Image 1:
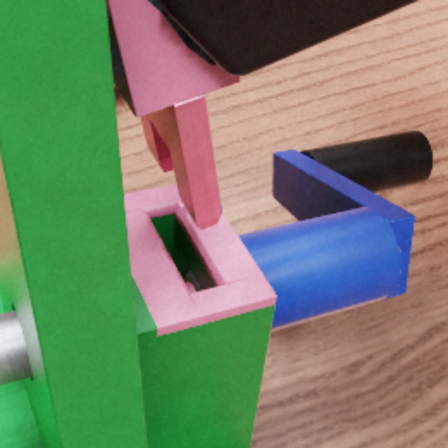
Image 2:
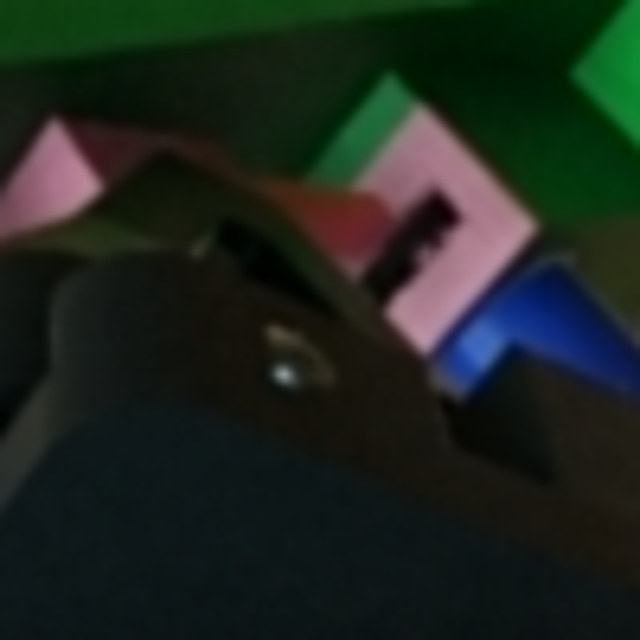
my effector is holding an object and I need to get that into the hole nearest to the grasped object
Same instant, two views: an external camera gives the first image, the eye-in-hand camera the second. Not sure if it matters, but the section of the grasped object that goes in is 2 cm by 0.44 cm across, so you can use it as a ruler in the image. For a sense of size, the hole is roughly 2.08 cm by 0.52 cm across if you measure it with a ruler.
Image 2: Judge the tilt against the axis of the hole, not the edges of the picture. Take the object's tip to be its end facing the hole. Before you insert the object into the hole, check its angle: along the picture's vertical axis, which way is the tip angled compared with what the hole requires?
Down
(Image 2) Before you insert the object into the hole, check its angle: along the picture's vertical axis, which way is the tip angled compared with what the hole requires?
Down
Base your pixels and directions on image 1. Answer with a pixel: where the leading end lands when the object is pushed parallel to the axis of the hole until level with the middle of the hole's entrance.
(183, 242)
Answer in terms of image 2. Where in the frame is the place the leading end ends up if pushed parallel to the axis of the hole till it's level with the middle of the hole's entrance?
(396, 266)
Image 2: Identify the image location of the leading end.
(346, 272)
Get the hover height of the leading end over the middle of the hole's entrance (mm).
11 mm
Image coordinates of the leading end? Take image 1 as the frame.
(185, 190)
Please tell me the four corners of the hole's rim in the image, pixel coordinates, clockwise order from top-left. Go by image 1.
(145, 209), (175, 203), (222, 282), (189, 290)
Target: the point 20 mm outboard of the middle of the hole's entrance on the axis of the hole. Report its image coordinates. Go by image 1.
(185, 141)
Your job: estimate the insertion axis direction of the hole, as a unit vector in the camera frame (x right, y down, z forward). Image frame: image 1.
[-0.11, 0.68, 0.72]
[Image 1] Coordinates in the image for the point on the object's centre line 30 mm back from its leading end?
(150, 9)
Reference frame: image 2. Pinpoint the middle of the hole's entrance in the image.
(392, 265)
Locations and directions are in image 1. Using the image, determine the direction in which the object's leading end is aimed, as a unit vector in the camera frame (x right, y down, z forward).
[0.06, 0.60, 0.80]
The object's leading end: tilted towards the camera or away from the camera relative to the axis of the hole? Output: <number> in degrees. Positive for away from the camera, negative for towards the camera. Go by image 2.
-9
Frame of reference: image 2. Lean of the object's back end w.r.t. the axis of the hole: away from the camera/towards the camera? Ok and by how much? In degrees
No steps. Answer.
away, 9°
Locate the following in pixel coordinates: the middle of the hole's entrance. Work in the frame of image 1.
(182, 244)
